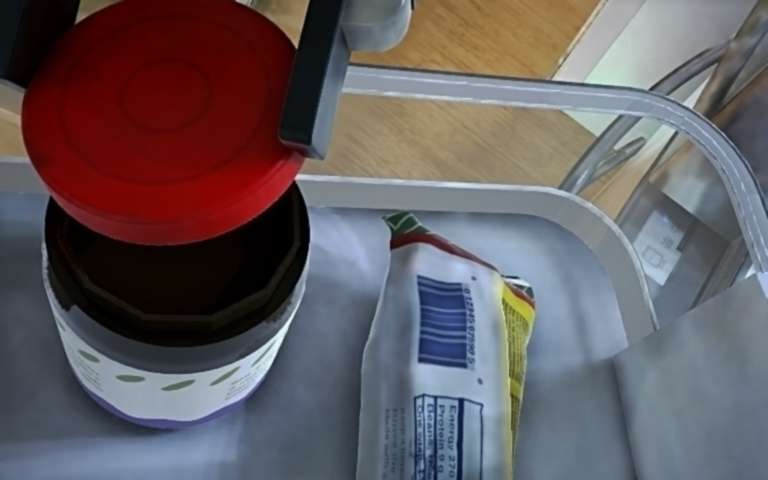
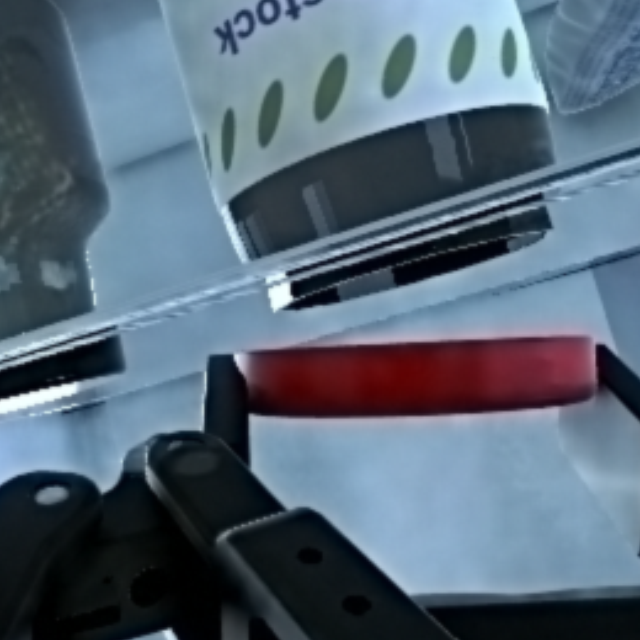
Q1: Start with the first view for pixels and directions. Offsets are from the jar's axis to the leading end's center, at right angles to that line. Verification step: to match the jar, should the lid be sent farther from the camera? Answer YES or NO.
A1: NO
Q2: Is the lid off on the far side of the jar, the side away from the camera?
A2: Yes
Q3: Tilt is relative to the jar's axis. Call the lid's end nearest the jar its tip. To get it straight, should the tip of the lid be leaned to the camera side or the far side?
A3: Lean it 2° to the far side.
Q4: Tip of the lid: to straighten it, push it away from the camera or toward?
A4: Away
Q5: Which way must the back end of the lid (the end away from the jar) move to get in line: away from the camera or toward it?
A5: Toward it
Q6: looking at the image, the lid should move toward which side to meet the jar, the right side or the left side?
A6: the right side
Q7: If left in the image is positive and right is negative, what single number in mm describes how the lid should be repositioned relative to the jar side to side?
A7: -2.0 mm
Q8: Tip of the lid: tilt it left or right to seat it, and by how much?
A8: Left by 12°
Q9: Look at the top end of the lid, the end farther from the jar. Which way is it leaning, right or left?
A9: Left
